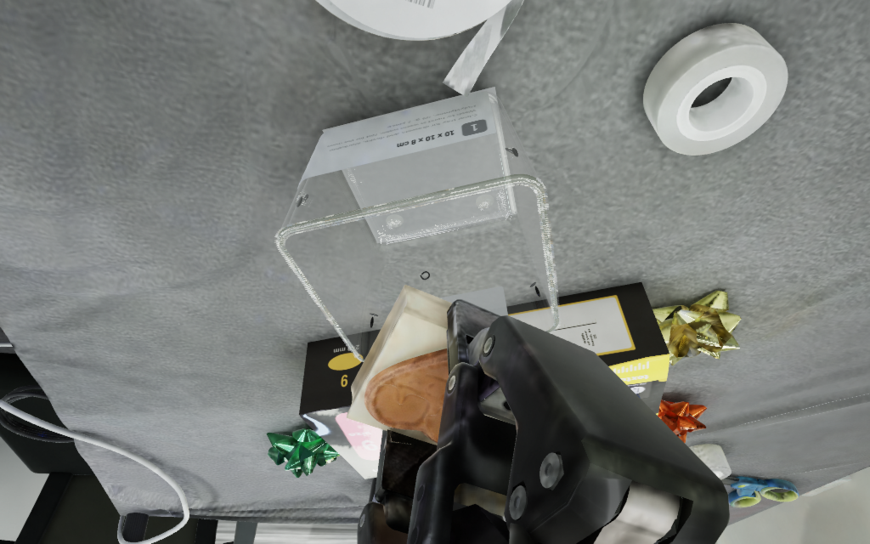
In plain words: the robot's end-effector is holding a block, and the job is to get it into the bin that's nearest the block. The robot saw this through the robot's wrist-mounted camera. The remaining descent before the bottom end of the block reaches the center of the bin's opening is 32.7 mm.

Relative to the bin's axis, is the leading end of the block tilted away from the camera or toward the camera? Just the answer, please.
Away
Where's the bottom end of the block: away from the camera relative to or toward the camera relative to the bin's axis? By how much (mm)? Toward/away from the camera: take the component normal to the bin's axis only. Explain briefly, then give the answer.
Leading end at [438, 359], bin at [434, 290]
Gap along the axis ≈ 32.7 mm
Pushed straight in, it lands at [433, 292]
Its miss has a component of 1.7 px away from the camera
Scale that way ≈ 1.47 px/mm
Offset = 1.7 / 1.47 = 1.2 mm
Answer: 1.2 mm away
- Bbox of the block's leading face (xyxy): [351, 283, 529, 423]
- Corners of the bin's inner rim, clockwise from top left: [277, 238], [534, 180], [555, 331], [366, 365]
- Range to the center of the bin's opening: 21.8 cm
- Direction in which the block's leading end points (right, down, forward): [-0.04, -0.49, 0.87]
